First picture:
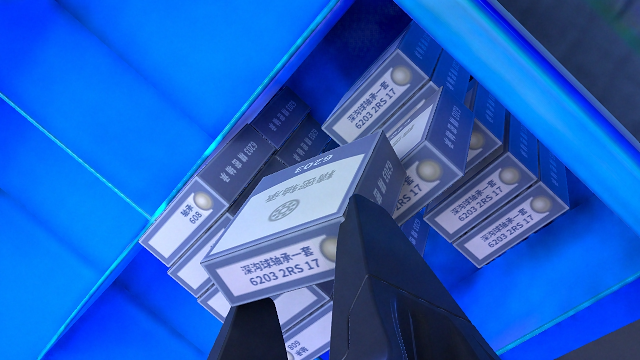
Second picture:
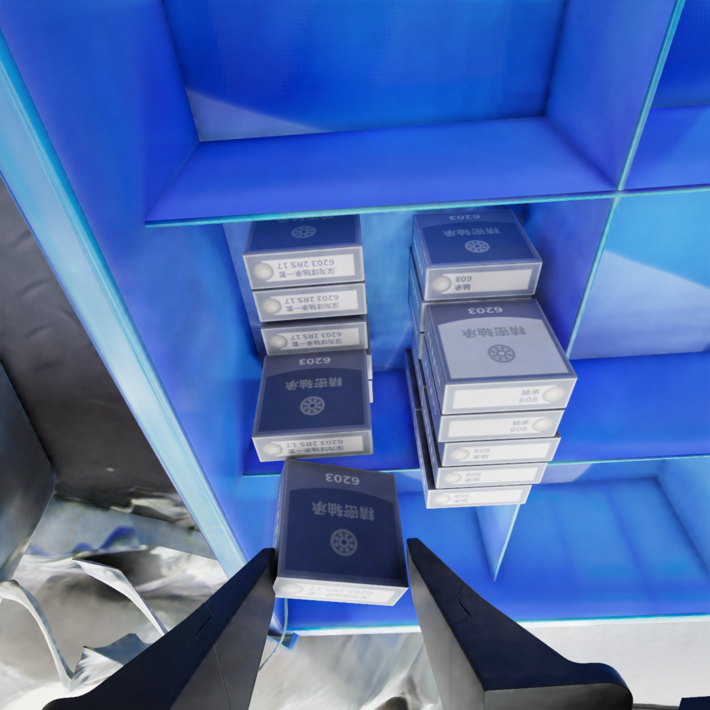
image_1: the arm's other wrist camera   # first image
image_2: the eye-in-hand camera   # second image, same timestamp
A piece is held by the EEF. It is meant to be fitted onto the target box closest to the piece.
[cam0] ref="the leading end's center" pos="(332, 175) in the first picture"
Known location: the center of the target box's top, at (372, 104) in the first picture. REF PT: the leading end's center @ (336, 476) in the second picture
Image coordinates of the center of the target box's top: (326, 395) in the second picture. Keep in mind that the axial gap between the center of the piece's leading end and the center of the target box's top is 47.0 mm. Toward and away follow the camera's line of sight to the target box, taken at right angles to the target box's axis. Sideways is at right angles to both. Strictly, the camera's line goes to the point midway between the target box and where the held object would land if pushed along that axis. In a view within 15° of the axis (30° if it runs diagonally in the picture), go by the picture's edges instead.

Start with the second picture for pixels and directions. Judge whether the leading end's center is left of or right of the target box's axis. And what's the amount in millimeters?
4.9 mm right

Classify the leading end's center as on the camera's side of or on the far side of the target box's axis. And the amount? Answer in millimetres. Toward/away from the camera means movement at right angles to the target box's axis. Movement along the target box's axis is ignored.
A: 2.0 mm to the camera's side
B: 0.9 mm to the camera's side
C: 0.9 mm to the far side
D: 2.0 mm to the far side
A

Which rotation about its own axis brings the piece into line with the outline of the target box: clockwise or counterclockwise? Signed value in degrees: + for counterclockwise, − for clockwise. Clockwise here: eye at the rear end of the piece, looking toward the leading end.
20

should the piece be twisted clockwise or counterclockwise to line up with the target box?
counterclockwise

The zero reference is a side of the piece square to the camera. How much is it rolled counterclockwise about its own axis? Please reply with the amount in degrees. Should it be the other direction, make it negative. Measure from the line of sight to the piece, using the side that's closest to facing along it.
-16

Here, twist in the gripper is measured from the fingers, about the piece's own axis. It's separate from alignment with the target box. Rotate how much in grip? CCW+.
+20°

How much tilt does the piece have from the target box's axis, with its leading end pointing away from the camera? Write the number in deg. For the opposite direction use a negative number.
1
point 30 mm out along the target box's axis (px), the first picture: (352, 138)
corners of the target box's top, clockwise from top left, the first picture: (397, 46), (431, 78), (349, 155), (319, 128)
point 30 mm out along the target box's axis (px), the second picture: (325, 446)
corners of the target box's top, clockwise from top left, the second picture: (276, 386), (372, 380), (373, 403), (282, 409)
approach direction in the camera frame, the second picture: [-0.03, -0.68, 0.74]
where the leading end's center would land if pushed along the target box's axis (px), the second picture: (336, 392)
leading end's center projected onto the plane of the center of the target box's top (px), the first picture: (366, 116)
